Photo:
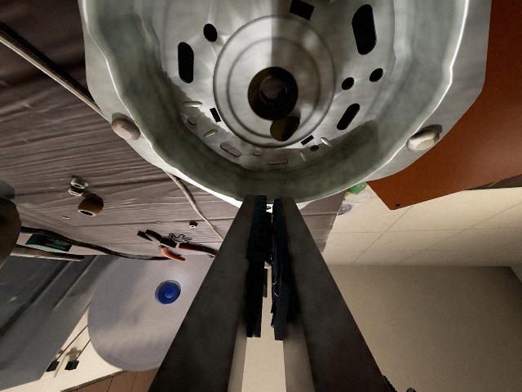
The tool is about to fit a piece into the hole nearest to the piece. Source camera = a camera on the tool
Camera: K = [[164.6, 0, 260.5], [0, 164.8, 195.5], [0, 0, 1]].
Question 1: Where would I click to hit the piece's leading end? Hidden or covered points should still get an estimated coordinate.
(268, 212)

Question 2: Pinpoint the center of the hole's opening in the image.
(267, 207)

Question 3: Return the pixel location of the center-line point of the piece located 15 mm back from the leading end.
(266, 241)

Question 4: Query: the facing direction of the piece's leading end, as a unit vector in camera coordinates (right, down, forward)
[0.06, -0.85, 0.53]

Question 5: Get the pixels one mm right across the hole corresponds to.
1.8

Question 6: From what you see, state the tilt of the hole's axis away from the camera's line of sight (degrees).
60 degrees

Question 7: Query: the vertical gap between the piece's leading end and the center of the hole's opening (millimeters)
4.7 mm

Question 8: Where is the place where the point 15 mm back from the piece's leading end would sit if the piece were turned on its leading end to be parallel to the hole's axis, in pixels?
(267, 241)

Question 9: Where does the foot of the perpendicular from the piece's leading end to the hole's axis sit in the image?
(266, 215)

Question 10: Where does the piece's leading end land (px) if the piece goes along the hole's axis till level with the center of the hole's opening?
(268, 204)
